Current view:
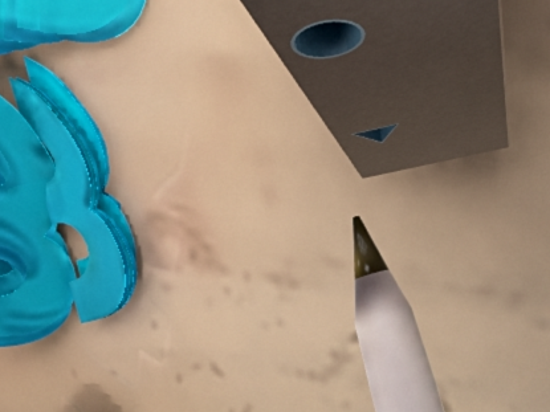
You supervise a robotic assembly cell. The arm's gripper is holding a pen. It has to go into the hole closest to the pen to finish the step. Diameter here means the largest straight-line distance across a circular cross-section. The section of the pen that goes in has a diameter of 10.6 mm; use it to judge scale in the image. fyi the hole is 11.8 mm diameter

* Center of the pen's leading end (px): (355, 216)
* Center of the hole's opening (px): (328, 39)
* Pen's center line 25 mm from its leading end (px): (397, 365)
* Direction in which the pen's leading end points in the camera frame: [-0.27, -0.96, 0.08]
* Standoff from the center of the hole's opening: 31.2 mm
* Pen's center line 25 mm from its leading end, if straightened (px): (380, 368)

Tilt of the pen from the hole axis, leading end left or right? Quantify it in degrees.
Left, 6°

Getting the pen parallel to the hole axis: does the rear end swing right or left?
Left

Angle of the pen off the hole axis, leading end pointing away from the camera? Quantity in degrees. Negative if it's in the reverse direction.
-9

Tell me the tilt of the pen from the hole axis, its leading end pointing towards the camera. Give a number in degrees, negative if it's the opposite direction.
9

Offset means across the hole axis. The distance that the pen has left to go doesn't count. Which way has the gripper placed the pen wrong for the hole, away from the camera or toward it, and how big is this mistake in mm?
Away from the camera, 1.6 mm.

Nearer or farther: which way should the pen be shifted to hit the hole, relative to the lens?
Nearer
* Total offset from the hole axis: 1.6 mm
